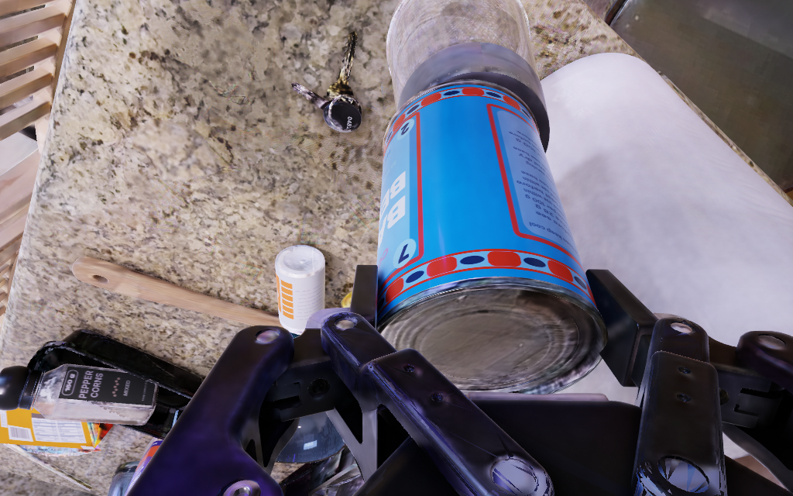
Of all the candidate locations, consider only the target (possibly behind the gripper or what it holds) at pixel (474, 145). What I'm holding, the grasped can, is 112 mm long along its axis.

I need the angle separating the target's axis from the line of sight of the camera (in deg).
29°
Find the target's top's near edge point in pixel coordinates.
(464, 73)
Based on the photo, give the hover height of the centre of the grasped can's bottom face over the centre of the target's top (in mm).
5.0 mm
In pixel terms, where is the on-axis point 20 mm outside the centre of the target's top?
(478, 167)
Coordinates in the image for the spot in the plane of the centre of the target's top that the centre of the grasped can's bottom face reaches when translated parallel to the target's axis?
(458, 147)
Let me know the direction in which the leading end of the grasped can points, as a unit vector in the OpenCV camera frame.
[0.02, -0.73, 0.68]
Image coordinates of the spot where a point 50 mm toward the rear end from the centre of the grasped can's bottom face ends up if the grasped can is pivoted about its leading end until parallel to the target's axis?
(467, 214)
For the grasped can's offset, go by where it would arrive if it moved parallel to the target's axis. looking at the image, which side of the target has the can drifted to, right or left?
left
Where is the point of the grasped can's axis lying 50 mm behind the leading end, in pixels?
(468, 224)
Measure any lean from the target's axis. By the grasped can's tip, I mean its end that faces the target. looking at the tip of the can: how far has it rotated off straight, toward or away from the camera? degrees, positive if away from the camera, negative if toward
-6°
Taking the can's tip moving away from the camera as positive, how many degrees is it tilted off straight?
-6°
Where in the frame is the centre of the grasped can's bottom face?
(459, 152)
